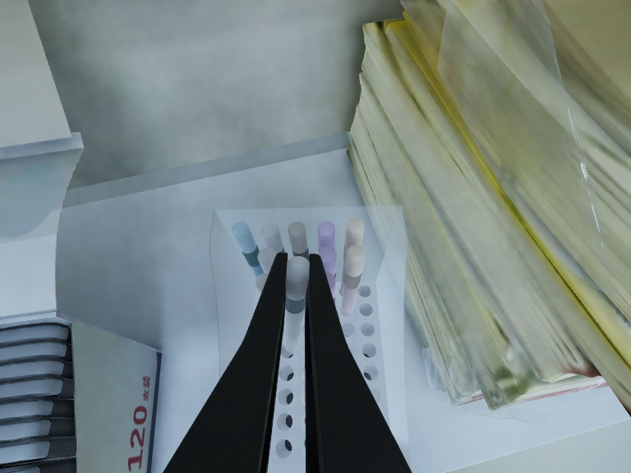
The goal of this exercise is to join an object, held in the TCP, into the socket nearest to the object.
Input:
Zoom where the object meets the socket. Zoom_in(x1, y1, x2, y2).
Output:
zoom_in(230, 290, 330, 390)
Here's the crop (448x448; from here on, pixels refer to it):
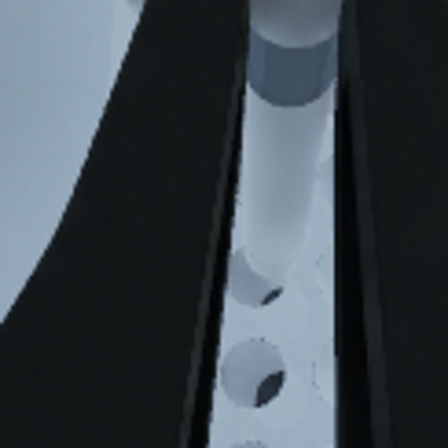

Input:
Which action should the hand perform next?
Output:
Tilt the object's back end 7° to the left, pivoting on its leading end. Move the object 2.7 mm to the left and 2.9 mm toward the bottom of the picture. Then slide it straight in.

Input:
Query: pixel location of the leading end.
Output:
(273, 250)

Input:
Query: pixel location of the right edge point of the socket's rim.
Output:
(288, 273)

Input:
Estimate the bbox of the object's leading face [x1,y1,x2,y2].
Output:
[244, 221, 301, 280]

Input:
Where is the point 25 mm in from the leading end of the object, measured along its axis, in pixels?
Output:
(276, 218)

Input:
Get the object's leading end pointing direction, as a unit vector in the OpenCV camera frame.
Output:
[-0.08, 0.47, 0.88]

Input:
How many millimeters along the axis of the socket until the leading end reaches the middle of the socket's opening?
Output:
Hard to tell from nearly end-on: about 0 to 10 mm. A side view would help.

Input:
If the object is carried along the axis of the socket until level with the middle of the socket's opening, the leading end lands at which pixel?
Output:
(274, 253)

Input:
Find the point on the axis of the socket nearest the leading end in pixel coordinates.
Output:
(254, 271)
